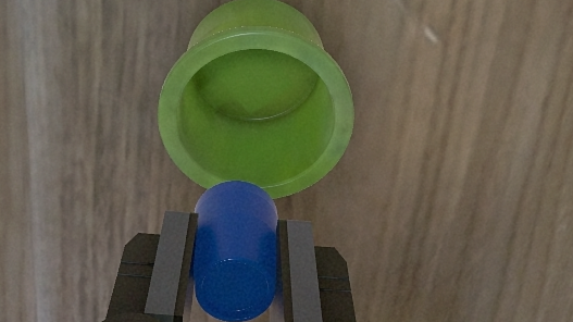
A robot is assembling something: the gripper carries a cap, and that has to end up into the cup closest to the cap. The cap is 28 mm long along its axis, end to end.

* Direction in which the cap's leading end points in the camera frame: [0.00, -0.49, 0.87]
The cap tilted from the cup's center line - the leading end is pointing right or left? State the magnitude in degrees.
0°
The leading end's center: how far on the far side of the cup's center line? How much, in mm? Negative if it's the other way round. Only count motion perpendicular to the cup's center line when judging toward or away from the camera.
-3
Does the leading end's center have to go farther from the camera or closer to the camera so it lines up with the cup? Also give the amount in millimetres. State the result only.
3 mm farther
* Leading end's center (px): (235, 216)
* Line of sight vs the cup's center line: 31°
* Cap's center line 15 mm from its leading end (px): (235, 254)
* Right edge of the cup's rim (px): (335, 122)
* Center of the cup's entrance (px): (255, 121)
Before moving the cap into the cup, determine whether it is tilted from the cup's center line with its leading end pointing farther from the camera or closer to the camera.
Farther
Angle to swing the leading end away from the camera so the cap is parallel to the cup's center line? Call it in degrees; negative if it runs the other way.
-5
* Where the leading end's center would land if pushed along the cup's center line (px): (238, 112)
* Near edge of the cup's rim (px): (256, 49)
